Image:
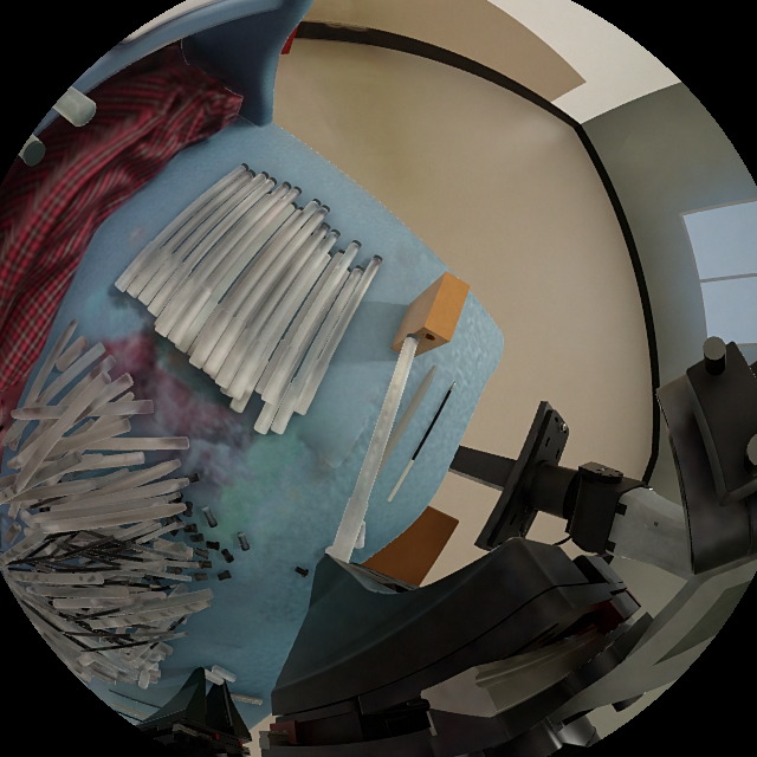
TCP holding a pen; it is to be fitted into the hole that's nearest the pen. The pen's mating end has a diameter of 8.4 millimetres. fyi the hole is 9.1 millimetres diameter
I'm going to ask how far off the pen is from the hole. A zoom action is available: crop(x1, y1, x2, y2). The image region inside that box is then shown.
crop(360, 290, 480, 410)
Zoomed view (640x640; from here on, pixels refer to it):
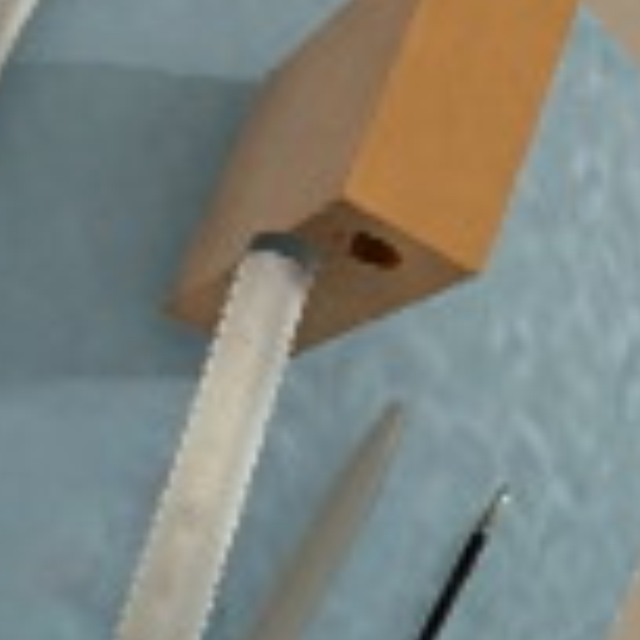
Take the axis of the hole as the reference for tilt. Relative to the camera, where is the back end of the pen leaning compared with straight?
Toward the camera
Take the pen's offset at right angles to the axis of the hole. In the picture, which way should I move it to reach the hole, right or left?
right
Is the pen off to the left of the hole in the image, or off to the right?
It's off to the left.
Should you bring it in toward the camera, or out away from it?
Out away from it
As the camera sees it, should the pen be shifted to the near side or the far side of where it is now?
the far side
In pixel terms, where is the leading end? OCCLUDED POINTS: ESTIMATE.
[282, 247]
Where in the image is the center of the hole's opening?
[367, 248]
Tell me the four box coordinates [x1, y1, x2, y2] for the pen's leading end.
[248, 225, 317, 269]
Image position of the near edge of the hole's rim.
[374, 235]
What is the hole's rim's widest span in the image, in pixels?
74 px
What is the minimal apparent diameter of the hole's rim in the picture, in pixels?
28 px
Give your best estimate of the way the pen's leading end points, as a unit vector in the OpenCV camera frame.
[0.30, -0.85, 0.42]
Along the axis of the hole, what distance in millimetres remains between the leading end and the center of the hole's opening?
6.8 mm
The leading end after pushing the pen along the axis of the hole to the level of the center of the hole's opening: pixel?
[302, 200]
